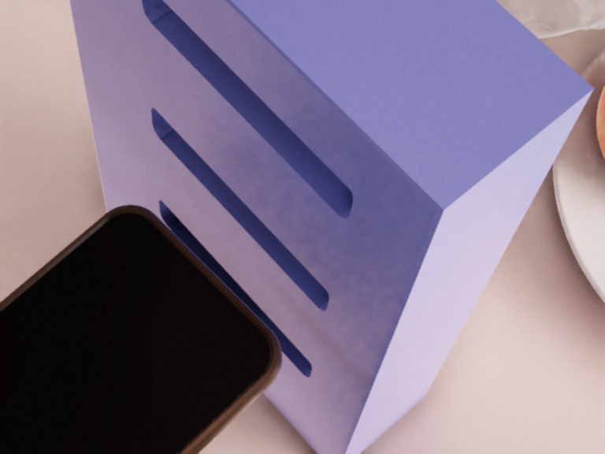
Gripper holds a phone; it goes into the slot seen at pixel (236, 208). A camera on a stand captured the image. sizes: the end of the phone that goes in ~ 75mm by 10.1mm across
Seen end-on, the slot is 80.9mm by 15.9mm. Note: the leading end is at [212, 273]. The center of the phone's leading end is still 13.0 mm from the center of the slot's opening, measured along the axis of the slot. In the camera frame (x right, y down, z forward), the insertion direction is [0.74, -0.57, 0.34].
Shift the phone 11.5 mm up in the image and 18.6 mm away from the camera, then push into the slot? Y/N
No. That move goes the wrong way. Swing the phone's rear end 4.4° up in the image and 4.2° toward the camera, pivoting on its leading end. Shift the phone 11.5 mm up in the image and 18.6 mm toward the camera. Then push it straight in.

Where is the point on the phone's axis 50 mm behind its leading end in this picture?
[89, 383]

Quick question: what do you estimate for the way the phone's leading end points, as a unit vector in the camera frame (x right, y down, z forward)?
[0.72, -0.65, 0.27]

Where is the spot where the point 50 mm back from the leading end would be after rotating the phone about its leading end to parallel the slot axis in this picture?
[82, 373]

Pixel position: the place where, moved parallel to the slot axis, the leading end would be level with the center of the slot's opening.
[244, 249]

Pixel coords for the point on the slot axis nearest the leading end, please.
[203, 233]
